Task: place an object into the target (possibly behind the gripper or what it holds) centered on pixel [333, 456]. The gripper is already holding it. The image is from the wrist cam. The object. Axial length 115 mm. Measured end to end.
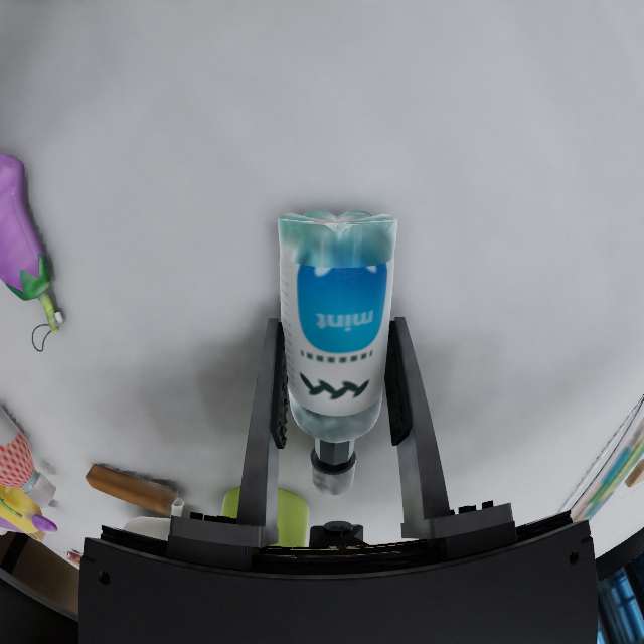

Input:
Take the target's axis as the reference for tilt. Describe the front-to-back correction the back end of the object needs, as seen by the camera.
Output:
Leaning toward the camera
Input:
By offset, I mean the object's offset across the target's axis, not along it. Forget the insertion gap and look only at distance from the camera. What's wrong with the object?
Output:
Too close to the camera.
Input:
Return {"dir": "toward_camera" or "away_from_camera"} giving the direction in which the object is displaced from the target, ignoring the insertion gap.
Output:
{"dir": "toward_camera"}
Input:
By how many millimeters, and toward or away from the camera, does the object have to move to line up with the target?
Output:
1.9 mm away from the camera.
